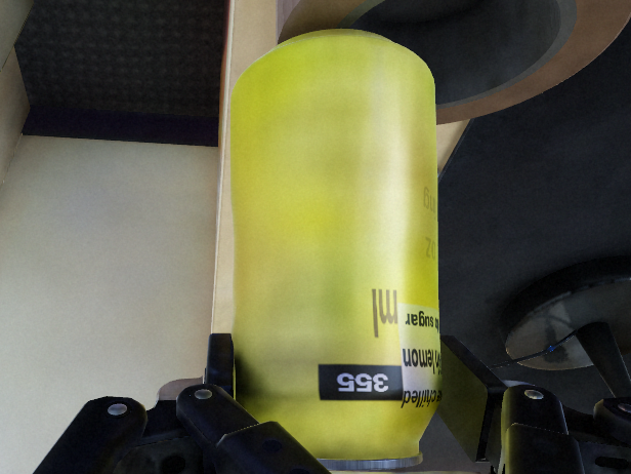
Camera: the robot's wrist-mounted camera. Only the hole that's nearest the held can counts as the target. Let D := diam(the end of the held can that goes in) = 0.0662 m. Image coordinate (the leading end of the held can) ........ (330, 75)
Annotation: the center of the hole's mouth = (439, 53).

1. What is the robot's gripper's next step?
Move the held can 35 mm right. Then push it straight in.
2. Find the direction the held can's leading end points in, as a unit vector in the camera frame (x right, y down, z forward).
[0.02, -0.99, 0.14]
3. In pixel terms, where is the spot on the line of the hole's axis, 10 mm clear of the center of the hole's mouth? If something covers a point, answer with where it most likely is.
(440, 82)
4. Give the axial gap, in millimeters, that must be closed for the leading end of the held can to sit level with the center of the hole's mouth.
2 mm
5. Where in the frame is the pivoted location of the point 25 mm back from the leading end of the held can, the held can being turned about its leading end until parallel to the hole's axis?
(331, 146)
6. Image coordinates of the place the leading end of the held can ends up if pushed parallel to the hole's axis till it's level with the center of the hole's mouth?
(330, 69)
